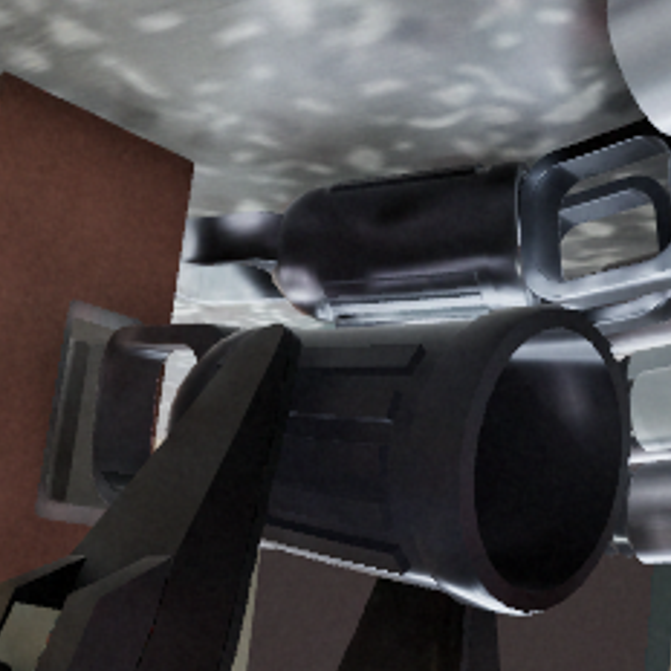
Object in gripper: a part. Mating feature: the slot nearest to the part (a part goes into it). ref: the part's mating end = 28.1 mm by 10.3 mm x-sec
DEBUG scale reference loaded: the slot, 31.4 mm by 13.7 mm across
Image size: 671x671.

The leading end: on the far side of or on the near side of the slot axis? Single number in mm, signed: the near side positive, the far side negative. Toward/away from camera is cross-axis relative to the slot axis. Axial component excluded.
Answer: -0.4

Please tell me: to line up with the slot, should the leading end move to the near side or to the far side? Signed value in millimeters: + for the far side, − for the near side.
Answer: -0.4

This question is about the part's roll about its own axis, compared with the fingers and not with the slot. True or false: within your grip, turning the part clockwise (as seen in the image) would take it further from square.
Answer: False

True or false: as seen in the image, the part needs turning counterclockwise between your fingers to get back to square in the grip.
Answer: False

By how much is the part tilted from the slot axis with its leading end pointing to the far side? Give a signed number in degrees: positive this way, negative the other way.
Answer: 7

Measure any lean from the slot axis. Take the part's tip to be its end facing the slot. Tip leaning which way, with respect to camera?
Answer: Away from the camera.

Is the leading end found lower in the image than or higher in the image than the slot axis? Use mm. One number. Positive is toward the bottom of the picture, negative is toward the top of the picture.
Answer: -0.2

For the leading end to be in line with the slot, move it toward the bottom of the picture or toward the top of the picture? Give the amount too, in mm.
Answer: 0.2 mm down

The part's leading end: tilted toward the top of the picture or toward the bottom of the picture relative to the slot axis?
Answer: up

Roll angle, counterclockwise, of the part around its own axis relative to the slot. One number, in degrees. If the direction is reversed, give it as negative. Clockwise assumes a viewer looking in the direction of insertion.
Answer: 7

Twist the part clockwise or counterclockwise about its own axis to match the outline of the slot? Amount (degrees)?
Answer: 7° clockwise

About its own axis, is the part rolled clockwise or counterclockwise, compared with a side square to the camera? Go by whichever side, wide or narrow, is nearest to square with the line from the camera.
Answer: counterclockwise
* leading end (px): (120, 413)
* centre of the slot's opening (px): (93, 415)
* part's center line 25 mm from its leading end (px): (204, 429)
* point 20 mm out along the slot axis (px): (164, 414)
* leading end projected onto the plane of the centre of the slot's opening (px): (94, 414)
